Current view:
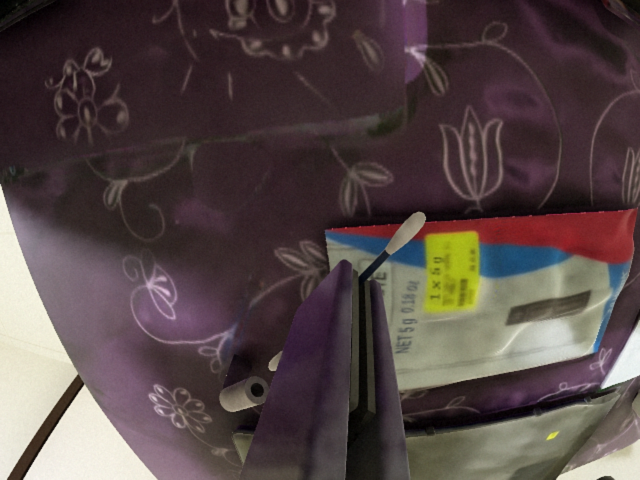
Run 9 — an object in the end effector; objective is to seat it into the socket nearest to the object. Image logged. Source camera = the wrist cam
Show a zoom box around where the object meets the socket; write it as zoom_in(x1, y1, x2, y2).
zoom_in(180, 320, 280, 420)
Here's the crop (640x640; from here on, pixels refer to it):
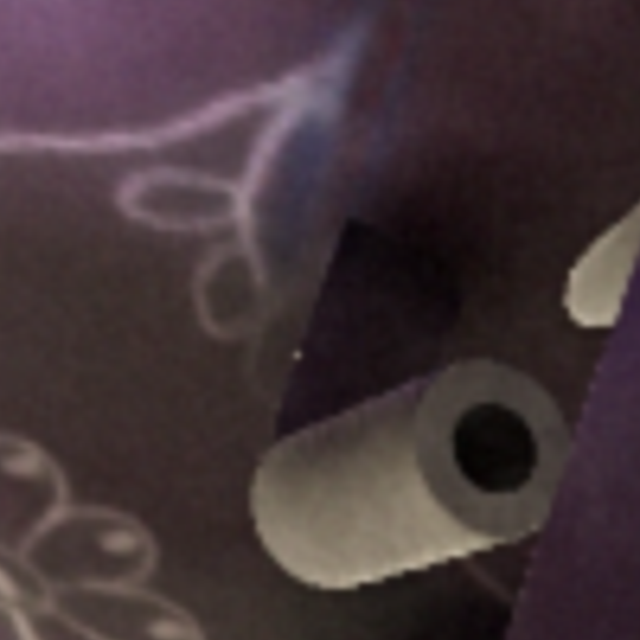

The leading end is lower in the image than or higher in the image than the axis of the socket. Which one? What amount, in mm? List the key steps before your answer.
Leading end at (580, 311), socket at (494, 447)
Gap along the axis ≈ 14.8 mm
Pushed straight in, it lands at (460, 365)
Its miss has a component of 89.5 px up in the image
Scale that way ≈ 15.16 px/mm
Offset = 89.5 / 15.16 = 5.9 mm
Final answer: 5.9 mm higher

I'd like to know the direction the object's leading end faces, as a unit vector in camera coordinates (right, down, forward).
[-0.58, 0.70, 0.41]

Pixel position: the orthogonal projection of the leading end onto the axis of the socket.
(618, 400)
